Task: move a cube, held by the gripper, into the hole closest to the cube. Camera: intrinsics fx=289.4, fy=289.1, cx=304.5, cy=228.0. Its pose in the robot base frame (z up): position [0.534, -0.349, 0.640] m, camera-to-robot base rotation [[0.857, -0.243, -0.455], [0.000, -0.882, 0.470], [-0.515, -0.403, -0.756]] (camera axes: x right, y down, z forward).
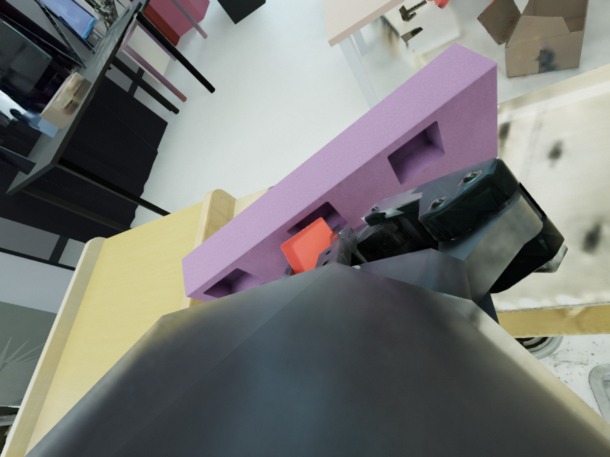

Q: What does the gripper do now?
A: Tilt the cube's back end 5.9° left and 4.3° to the near side, pivoting on its leading end. Roll it 7.9° counterclockwise, as seen from its back end. Shift the cube 9.4 mm right and 4.1 mm to the far side. Then guide it straight in.
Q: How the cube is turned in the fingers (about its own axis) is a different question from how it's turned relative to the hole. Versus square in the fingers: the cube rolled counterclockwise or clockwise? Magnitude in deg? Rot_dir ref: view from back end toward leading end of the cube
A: Clockwise, 7.9°
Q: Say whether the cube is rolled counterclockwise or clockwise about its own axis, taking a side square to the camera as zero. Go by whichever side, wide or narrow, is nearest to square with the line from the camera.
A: Counterclockwise
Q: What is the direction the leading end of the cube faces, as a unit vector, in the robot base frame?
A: [-0.47, 0.88, 0.10]
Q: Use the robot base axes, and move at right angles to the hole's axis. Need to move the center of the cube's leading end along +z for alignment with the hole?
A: No
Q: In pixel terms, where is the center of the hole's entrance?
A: (318, 226)
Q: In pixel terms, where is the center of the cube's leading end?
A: (308, 240)
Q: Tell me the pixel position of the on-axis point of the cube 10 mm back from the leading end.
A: (316, 252)
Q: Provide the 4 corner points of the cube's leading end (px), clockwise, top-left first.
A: (279, 245), (320, 215), (334, 235), (298, 261)
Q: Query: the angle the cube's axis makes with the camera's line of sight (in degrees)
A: 58.9°
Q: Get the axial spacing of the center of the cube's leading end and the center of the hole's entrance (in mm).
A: 9.0 mm
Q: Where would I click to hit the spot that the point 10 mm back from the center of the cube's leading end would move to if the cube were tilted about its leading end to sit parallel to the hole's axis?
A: (314, 252)
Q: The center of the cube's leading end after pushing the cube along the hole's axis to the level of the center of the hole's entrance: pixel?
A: (303, 229)
